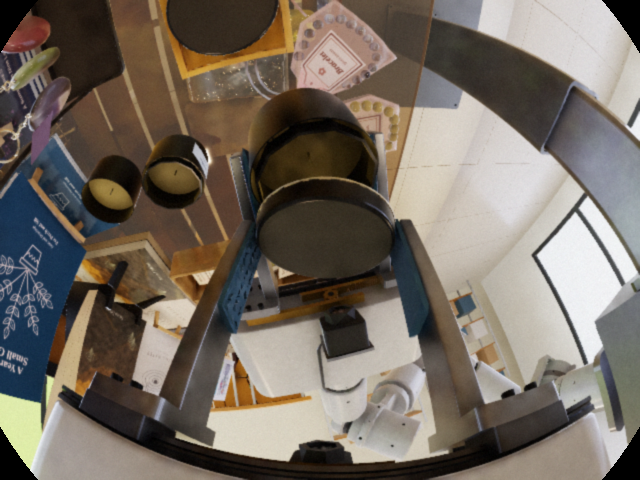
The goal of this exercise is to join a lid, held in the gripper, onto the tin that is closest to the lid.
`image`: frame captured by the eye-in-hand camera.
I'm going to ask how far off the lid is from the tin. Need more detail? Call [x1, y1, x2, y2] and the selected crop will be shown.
[200, 50, 460, 310]
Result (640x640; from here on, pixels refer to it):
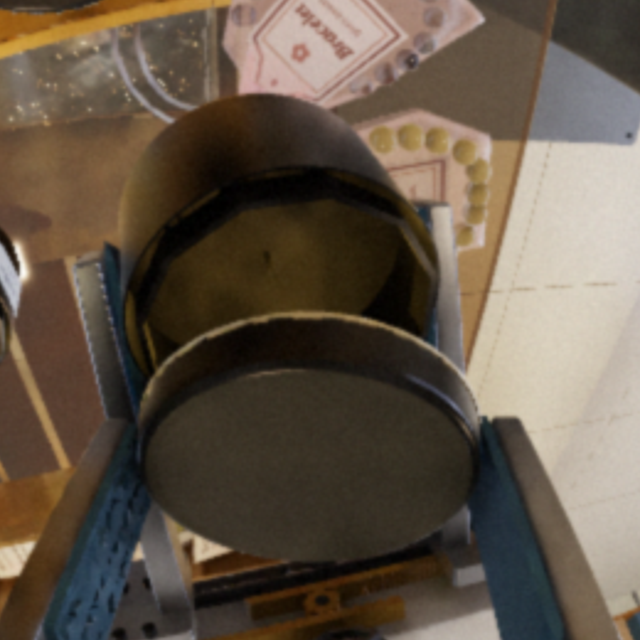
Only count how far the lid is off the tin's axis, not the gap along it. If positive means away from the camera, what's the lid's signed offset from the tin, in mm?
+16.9 mm
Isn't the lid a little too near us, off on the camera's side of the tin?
No
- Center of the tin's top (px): (292, 330)
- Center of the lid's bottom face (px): (309, 442)
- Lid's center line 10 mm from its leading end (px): (308, 484)
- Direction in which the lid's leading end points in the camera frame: [0.03, -0.81, 0.58]
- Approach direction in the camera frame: [-0.23, -0.78, 0.58]
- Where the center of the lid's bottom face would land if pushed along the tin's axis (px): (293, 392)
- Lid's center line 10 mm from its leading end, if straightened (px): (322, 482)
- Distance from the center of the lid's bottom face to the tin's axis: 17.3 mm
